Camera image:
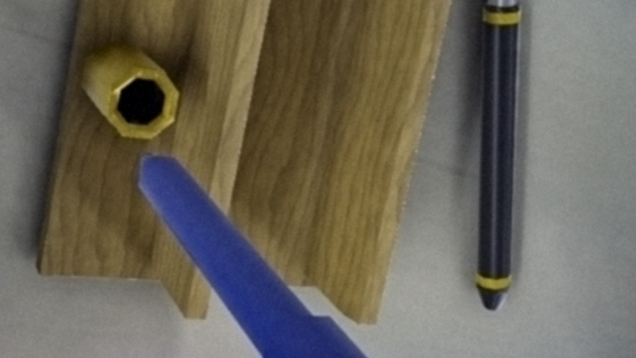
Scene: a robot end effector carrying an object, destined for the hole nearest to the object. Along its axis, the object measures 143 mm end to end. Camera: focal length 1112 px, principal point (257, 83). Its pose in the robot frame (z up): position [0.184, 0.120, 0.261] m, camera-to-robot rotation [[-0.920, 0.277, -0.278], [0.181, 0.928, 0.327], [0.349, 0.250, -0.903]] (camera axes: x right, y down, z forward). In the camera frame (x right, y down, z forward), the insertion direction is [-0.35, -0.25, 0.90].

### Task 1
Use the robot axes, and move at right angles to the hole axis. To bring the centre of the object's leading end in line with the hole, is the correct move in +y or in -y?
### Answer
-y
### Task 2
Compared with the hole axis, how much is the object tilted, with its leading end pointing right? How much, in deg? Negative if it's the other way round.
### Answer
1
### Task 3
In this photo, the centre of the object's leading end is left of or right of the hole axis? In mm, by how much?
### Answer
Left, 2.0 mm
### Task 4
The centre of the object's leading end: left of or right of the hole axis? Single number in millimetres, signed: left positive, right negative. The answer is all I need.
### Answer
2.0
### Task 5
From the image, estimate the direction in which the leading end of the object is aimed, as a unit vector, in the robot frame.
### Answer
[-0.01, 0.01, -1.00]
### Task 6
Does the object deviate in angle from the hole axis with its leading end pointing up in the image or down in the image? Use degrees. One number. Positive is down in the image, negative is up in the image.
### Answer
1
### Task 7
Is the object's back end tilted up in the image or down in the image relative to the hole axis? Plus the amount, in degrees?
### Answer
Up, 1 deg
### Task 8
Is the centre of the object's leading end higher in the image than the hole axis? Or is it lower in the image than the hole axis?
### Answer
Lower
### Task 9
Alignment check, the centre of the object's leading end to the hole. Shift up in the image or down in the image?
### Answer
Up
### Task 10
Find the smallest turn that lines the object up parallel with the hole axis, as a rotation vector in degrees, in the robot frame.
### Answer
[-1, -1, 0]
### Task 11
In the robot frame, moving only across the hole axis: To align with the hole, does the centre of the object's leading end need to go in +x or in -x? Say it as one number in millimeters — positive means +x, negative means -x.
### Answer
-3.9
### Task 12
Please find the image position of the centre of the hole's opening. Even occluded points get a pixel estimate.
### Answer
(142, 103)
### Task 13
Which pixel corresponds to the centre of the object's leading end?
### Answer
(145, 157)
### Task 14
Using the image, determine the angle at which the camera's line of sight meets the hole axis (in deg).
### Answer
22 deg
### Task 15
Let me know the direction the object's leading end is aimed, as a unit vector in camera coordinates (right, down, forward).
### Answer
[-0.33, -0.24, 0.91]
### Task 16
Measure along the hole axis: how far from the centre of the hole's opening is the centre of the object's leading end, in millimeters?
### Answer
9.2 mm
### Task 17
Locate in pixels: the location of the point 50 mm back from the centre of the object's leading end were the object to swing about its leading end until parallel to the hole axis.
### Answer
(213, 239)
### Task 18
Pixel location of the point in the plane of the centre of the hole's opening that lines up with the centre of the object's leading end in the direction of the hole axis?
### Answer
(135, 145)
